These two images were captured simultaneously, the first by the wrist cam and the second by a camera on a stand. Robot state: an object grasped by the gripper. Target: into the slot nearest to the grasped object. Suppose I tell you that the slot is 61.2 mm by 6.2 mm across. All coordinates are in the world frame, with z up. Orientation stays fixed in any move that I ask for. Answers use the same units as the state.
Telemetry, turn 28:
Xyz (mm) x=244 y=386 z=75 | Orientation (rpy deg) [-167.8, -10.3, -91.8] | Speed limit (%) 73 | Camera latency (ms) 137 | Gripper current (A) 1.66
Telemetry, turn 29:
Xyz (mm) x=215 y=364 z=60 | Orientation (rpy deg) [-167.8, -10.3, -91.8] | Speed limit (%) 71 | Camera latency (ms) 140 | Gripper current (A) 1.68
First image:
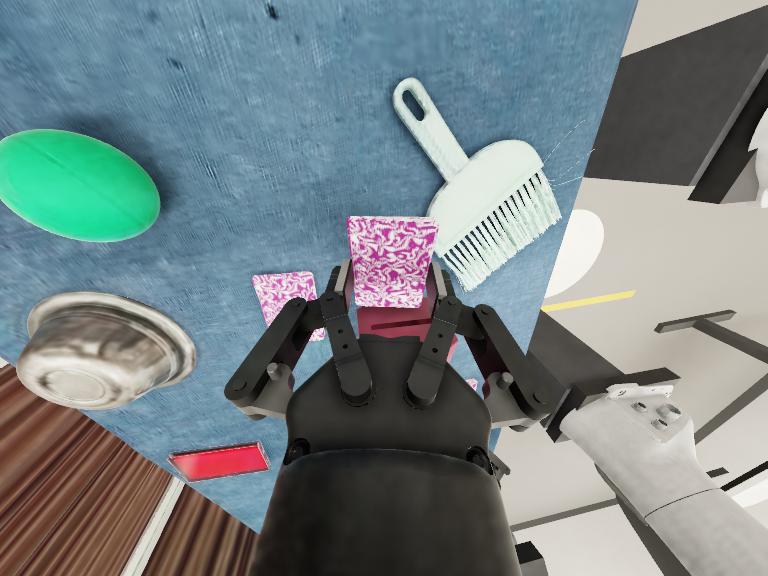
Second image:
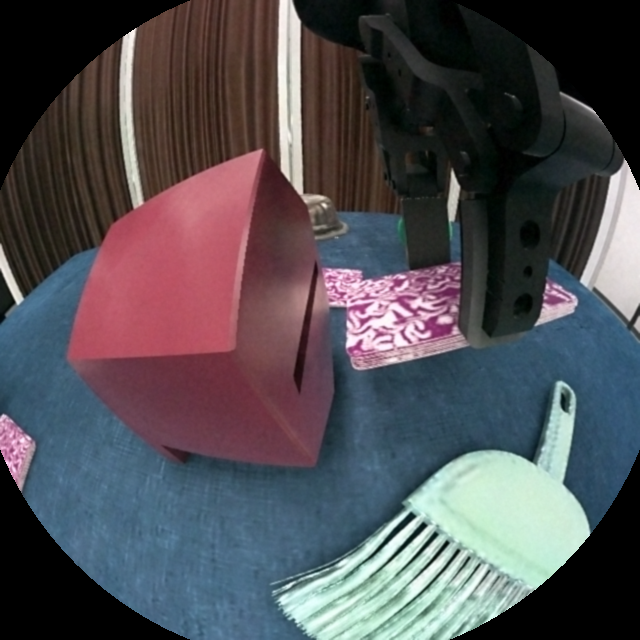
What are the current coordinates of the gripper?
x=215 y=364 z=60
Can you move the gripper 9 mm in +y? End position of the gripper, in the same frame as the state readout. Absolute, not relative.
x=215 y=373 z=60
